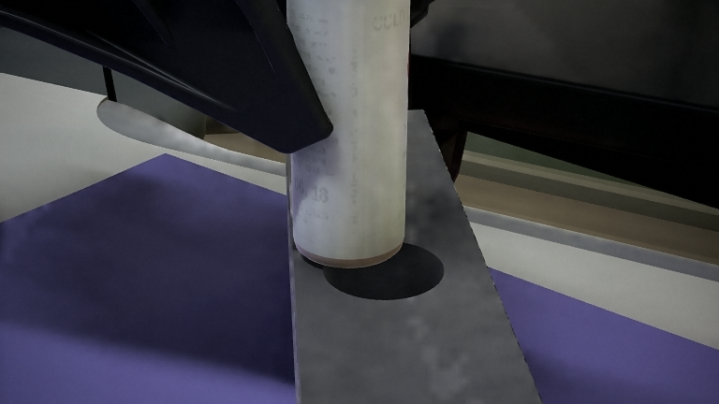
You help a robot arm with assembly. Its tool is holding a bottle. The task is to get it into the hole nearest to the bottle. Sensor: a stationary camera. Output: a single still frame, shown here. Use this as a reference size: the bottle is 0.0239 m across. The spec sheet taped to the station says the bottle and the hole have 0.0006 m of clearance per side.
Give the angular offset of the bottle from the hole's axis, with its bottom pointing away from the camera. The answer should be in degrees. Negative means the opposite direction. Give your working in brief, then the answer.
If it were straight, the bottle would be seen about 62° from end-on
It's seen about 62° from end-on
Its tail end leans 62 - 62 = 0°
Answer: 0
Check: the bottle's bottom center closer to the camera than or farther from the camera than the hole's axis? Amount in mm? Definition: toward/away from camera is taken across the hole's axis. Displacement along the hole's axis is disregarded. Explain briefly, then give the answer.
Bottom at (348, 244), hole at (383, 268)
Gap along the axis ≈ 0.7 mm
Pushed straight in, it lands at (348, 247)
Its miss has a component of 21.1 px farther from the camera
Scale that way ≈ 2.27 px/mm
Offset = 21.1 / 2.27 = 9.3 mm
Answer: farther, 9.3 mm
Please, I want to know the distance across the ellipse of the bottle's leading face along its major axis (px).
108 px
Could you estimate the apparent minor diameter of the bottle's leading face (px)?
50 px
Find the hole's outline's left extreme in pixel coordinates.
(323, 268)
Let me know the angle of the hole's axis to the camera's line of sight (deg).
61 deg
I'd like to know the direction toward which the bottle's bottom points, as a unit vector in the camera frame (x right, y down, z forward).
[0.00, 0.90, 0.43]
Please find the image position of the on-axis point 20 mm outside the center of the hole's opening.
(384, 181)
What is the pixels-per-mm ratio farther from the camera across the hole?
2.4
